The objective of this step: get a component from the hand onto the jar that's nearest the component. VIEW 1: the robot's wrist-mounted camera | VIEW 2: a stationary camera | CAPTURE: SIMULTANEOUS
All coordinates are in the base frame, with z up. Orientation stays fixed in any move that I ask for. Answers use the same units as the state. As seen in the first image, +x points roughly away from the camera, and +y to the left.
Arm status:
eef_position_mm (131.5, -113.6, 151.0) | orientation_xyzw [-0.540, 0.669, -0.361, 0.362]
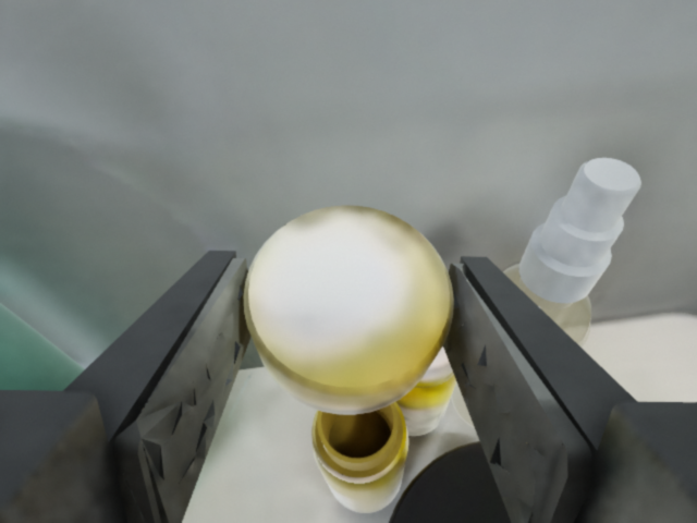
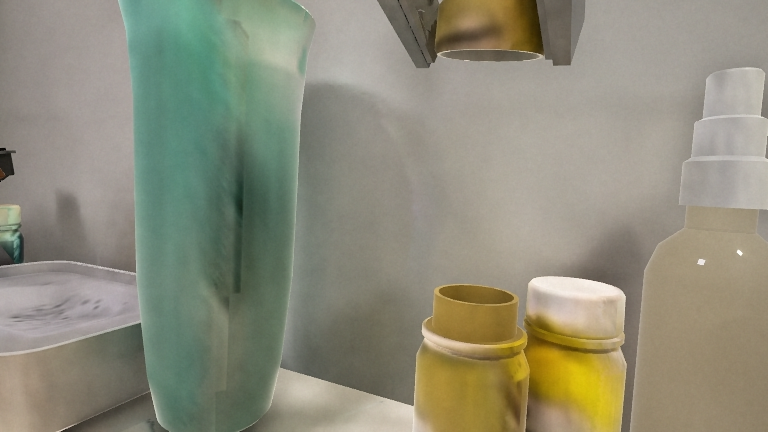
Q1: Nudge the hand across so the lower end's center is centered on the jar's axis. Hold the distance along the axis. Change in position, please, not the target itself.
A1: (5.6, 0.6, 0.0)
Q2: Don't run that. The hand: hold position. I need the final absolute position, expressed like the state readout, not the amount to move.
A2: (131.5, -113.6, 151.0)
